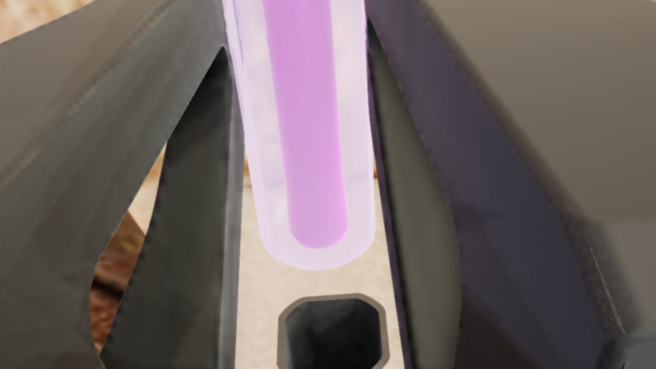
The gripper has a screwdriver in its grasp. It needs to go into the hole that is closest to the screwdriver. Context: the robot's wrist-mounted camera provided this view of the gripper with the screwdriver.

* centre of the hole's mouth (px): (332, 336)
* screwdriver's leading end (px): (320, 240)
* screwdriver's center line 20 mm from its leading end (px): (309, 130)
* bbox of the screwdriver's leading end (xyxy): [271, 207, 370, 276]
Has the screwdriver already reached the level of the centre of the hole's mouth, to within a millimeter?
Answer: no
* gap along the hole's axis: 28.4 mm
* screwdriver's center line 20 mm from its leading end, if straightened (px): (307, 131)
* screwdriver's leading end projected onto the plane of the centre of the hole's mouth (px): (334, 359)
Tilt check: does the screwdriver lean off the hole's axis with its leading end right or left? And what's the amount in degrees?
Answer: 1° left
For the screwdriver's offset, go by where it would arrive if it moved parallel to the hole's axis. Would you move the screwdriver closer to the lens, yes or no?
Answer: No
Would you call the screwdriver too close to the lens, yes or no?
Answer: Yes
